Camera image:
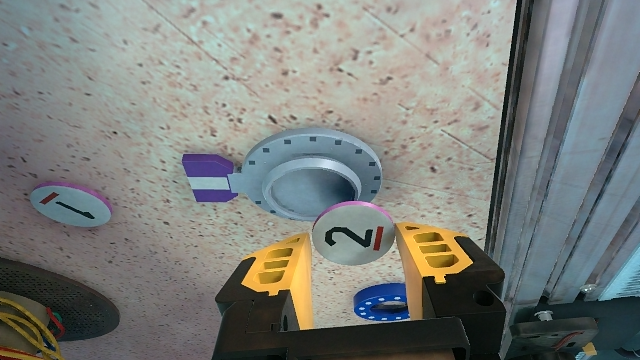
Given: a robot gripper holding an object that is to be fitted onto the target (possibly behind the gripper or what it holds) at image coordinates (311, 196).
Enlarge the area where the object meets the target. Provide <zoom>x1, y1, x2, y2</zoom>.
<zoom>210, 50, 520, 360</zoom>
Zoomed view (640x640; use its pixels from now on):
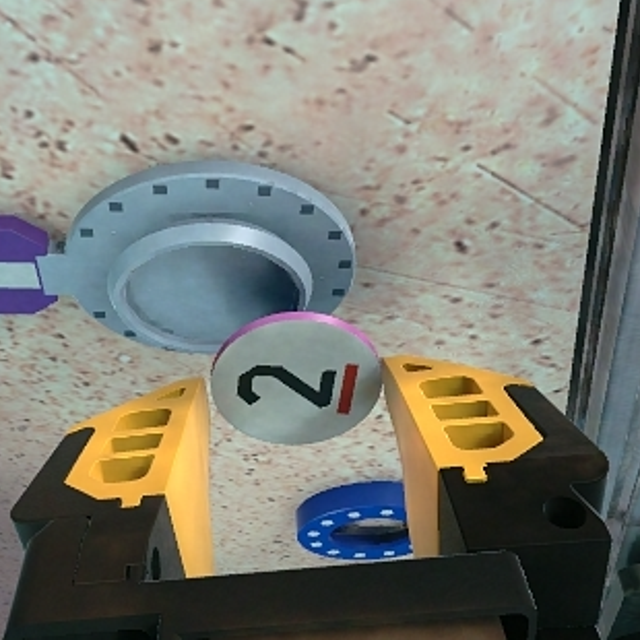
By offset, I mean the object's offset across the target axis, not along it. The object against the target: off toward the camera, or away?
away
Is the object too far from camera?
Yes
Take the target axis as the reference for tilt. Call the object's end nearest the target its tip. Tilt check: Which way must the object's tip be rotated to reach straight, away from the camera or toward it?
The tip must be rotated 16° toward the camera.
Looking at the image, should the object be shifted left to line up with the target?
Yes
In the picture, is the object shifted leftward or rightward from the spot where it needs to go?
It's shifted rightward.
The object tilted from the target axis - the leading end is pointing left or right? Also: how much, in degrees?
0°
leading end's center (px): (295, 376)
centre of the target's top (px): (210, 302)
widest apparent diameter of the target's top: 197 px
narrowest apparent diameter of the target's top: 114 px
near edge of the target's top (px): (203, 239)
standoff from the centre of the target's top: 16.5 mm
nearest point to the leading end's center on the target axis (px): (210, 361)
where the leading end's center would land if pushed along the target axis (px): (291, 319)
